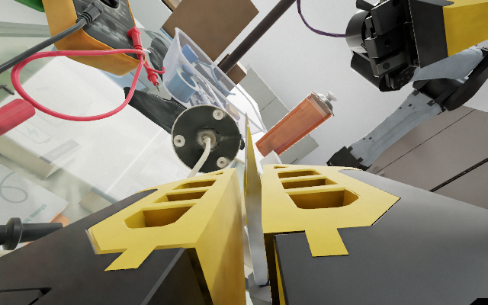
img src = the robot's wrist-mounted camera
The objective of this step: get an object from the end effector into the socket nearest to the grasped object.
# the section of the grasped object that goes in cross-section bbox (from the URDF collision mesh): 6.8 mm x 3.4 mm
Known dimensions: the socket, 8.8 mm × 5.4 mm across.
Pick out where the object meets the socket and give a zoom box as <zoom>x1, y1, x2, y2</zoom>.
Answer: <zoom>210, 205, 310, 305</zoom>
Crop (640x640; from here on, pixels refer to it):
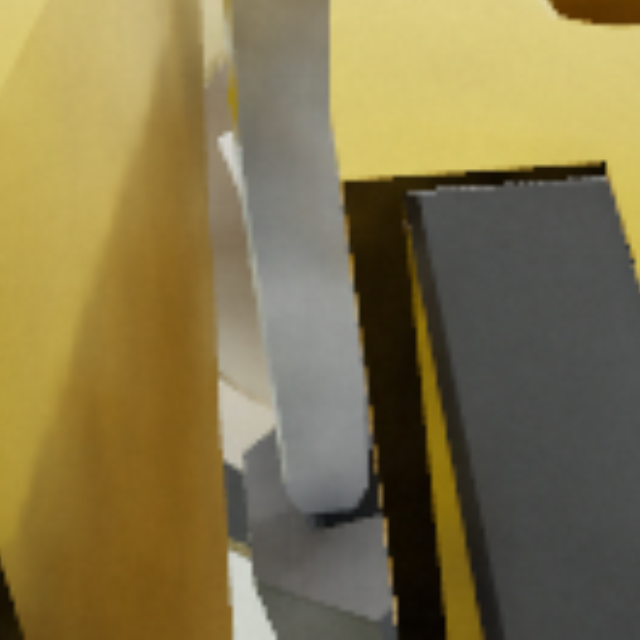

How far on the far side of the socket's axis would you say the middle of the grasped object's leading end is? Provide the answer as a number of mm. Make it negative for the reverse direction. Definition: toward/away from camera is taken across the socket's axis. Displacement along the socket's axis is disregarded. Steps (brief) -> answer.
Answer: Leading end at (326, 493), socket at (355, 486)
Gap along the axis ≈ 2.0 mm
Pushed straight in, it lands at (333, 509)
Its miss has a component of 12.2 px to the near side
Scale that way ≈ 12.16 px/mm
Offset = 12.2 / 12.16 = 1.0 mm
Answer: -1.0

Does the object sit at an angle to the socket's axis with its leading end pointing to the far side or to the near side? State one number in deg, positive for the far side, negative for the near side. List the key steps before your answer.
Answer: Leading end at (326, 493)
30 mm back along its center line: (302, 233)
If it were straight, that would be at (223, 212)
The difference has a component of 43.4 px to the near side
At about 11.25 px/mm, that's 43.4 / 11.25 = 3.9 mm
Its back end leans asin(3.9 / 30) = 7° that way, so its leading end points to the far side
Answer: 7

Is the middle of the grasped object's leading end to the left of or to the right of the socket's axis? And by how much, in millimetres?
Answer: Left, 2.3 mm

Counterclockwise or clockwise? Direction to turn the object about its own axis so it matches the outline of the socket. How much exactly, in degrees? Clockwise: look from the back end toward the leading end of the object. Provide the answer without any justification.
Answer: Counterclockwise, 2 degrees

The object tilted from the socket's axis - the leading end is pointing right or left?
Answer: Left
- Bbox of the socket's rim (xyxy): [298, 440, 416, 533]
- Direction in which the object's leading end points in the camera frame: [0.09, 0.87, 0.48]
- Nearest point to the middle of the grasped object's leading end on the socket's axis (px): (349, 469)
